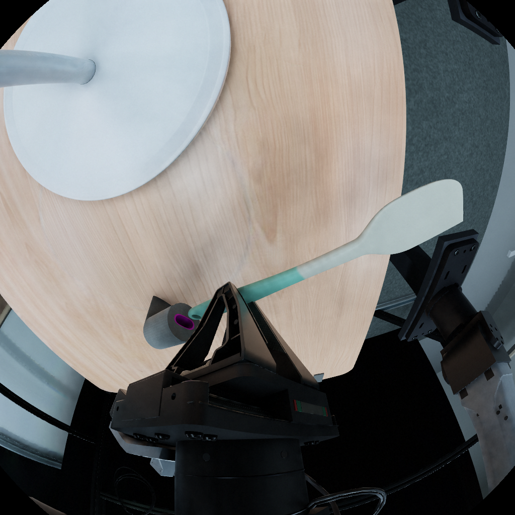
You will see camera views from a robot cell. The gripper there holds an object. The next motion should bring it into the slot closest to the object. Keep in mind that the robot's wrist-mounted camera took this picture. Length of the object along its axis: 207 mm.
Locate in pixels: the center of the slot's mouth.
(184, 321)
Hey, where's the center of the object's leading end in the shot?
(190, 316)
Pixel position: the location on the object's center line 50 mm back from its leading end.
(234, 299)
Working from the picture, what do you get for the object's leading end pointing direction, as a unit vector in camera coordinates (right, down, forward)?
[-0.78, 0.39, 0.48]
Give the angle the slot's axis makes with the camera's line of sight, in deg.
37°
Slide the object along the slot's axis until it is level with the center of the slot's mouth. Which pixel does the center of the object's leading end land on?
(185, 318)
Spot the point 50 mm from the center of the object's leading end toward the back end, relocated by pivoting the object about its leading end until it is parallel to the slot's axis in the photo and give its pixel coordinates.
(232, 297)
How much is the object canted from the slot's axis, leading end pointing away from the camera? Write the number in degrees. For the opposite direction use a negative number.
0
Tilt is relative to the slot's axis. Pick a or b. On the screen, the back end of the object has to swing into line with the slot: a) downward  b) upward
b
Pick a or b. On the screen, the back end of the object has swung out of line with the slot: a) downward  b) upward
a
